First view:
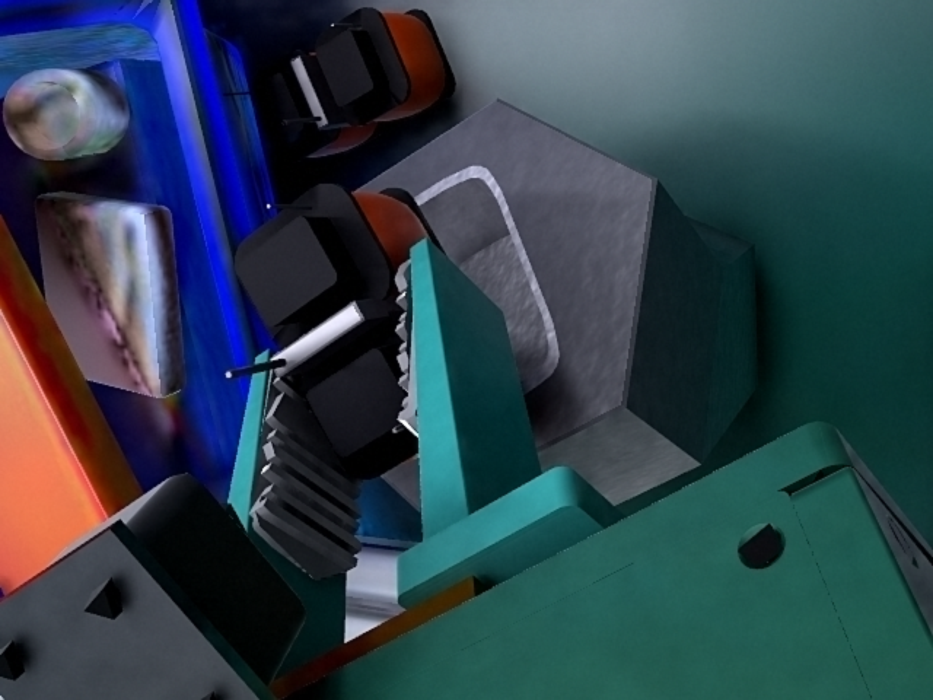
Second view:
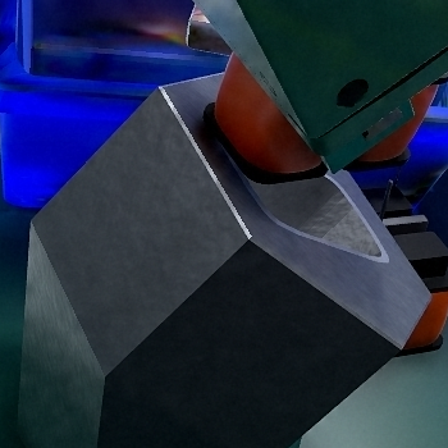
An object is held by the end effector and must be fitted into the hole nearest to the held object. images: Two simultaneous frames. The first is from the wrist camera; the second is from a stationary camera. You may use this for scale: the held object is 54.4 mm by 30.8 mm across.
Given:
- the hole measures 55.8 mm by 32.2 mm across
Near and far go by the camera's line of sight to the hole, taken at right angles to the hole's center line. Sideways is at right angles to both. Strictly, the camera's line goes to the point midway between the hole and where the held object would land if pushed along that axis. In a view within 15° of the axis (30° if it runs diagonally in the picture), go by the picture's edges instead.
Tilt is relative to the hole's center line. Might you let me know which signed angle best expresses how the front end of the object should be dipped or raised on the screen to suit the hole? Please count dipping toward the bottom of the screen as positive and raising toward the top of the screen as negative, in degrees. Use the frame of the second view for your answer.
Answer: -18°

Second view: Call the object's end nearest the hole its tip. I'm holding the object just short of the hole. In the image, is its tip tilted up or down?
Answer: Down

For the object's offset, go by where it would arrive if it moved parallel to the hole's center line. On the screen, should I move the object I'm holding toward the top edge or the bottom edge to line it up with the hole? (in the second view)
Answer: bottom

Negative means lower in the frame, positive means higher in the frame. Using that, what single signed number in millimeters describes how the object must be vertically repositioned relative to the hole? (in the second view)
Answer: -11.2 mm

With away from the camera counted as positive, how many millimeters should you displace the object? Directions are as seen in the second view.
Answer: 2.2 mm

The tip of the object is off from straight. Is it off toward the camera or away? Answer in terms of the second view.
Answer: away

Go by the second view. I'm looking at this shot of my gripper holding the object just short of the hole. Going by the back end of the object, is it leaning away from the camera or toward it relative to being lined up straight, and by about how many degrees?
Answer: Toward the camera, 20°
